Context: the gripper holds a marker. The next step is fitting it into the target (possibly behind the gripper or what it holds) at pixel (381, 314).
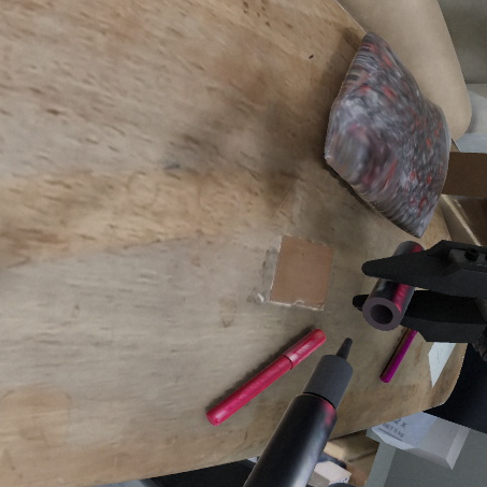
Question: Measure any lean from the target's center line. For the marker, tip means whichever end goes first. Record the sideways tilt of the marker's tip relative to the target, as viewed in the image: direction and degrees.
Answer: Left, 4°

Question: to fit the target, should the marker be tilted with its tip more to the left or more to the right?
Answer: right

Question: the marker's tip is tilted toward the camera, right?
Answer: yes

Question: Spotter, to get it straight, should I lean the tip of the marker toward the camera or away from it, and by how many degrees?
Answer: Away from the camera, 4°

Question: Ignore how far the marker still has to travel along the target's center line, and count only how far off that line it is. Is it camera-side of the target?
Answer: Yes.

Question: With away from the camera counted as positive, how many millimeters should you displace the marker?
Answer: 1.0 mm

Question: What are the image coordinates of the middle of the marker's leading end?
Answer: (348, 340)

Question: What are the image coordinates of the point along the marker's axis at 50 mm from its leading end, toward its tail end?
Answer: (283, 470)

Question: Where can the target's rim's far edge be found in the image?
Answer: (376, 322)

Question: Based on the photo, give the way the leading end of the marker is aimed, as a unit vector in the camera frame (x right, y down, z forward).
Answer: [0.44, -0.65, 0.62]

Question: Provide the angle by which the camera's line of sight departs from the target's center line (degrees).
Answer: 41°

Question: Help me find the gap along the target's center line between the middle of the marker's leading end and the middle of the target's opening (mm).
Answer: 20.5 mm

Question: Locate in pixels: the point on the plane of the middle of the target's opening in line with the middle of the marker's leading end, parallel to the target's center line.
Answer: (369, 305)

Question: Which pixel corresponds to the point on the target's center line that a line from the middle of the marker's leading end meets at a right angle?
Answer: (362, 350)

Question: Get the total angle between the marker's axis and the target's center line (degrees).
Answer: 5°
